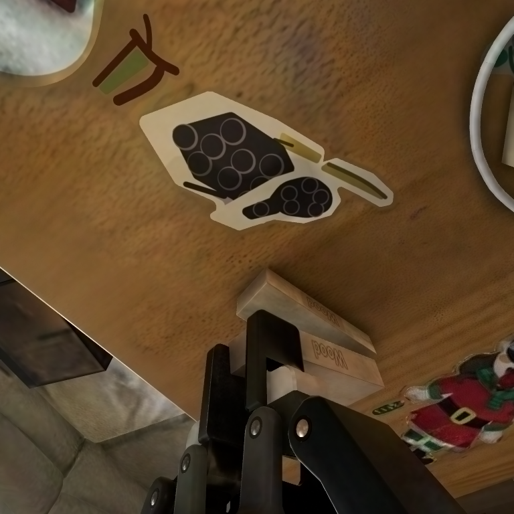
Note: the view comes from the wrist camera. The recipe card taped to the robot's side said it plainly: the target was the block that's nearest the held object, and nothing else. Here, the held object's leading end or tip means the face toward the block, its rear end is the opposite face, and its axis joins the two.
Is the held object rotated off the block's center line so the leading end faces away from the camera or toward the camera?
toward
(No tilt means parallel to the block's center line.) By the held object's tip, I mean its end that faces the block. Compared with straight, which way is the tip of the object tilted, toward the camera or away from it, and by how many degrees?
Toward the camera, 17.7°
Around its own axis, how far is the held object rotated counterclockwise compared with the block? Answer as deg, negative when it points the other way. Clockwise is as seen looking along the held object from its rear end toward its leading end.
-0.8
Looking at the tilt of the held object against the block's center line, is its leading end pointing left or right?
left
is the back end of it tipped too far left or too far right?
right
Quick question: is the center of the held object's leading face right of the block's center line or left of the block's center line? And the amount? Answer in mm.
left, 2.6 mm
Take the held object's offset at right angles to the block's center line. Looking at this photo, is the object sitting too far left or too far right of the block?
It's sitting too far left.
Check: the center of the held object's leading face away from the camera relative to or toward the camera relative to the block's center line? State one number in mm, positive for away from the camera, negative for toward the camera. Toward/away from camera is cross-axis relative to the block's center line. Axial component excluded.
-2.7
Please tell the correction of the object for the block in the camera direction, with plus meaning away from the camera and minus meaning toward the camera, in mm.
+2.7 mm
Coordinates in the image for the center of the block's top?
[309, 335]
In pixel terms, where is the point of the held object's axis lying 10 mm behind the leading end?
[311, 372]
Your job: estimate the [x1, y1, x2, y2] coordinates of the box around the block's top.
[234, 281, 378, 381]
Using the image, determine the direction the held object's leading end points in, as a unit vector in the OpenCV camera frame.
[-0.11, -0.71, 0.70]
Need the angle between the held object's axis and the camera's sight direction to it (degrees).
62.1 degrees
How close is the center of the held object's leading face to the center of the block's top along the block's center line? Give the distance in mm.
13.9 mm
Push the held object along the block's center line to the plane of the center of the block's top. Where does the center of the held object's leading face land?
[303, 332]
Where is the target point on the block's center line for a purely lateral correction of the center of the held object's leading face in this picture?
[313, 355]
